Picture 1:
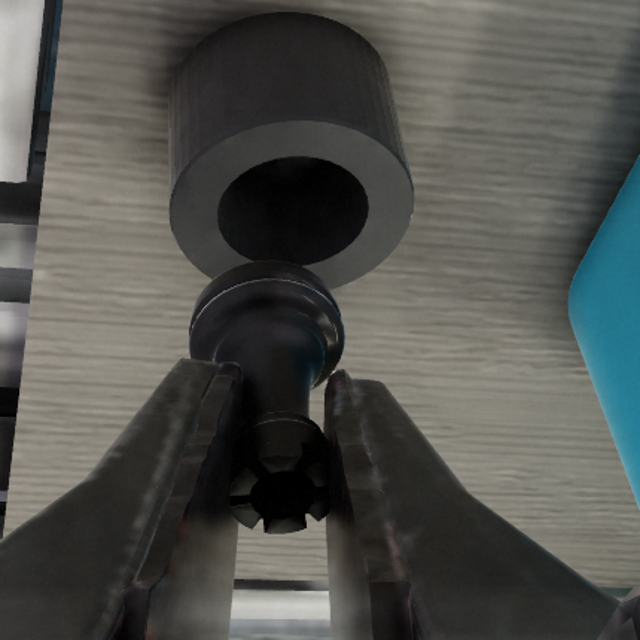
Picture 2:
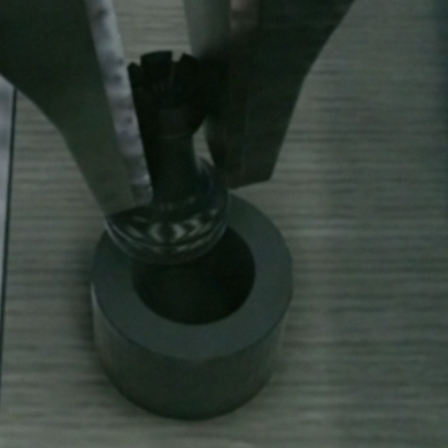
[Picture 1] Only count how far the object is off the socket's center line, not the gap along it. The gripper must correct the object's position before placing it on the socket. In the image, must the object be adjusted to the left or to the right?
To the right
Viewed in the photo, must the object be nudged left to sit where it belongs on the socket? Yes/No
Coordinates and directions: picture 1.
No
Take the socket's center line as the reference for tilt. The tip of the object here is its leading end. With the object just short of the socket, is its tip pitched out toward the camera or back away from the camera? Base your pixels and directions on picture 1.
Back away from the camera
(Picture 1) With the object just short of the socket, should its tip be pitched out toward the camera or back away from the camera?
Out toward the camera
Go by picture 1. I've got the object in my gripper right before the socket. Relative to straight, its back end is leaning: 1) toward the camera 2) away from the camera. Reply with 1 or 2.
1
